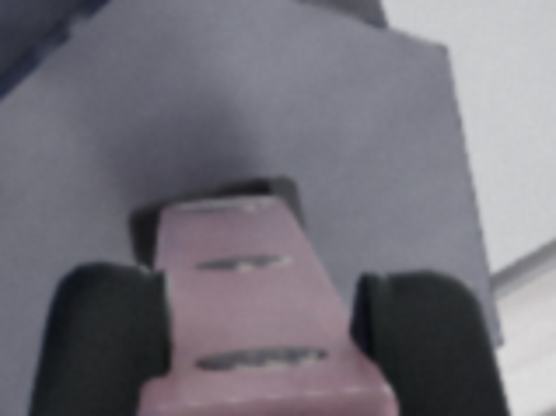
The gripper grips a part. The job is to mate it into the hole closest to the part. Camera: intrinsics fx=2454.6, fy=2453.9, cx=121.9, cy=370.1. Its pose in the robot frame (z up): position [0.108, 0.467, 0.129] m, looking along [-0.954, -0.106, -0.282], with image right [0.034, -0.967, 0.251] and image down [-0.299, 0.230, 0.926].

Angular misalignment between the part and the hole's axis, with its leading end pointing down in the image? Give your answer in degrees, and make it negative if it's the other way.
-1

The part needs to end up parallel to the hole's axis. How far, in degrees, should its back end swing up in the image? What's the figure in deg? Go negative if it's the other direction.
+1

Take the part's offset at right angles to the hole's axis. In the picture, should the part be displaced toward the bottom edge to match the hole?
Yes

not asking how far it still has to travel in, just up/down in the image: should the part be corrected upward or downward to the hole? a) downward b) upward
a

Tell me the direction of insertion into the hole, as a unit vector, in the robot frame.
[-0.91, 0.01, -0.42]

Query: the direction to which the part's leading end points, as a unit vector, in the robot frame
[-0.90, -0.16, -0.41]

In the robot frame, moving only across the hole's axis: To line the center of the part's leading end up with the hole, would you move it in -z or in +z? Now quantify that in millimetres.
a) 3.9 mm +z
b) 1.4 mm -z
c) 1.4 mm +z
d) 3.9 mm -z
c

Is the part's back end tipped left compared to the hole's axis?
Yes

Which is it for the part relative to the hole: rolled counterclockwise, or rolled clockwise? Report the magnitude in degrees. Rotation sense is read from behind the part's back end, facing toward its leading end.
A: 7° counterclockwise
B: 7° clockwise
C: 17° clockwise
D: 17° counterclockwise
B

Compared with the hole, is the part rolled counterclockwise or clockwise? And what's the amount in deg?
Clockwise, 7°

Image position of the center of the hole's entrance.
(222, 254)

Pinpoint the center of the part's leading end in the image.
(225, 238)

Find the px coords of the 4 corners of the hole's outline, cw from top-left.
(123, 206), (293, 168), (320, 302), (152, 341)

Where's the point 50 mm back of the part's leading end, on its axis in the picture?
(237, 302)

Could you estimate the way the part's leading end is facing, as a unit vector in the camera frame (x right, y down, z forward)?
[0.02, -0.14, 0.99]

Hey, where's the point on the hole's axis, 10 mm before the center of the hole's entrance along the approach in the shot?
(244, 263)

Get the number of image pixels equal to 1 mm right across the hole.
10.7

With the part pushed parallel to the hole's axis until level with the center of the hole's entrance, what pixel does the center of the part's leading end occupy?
(224, 237)
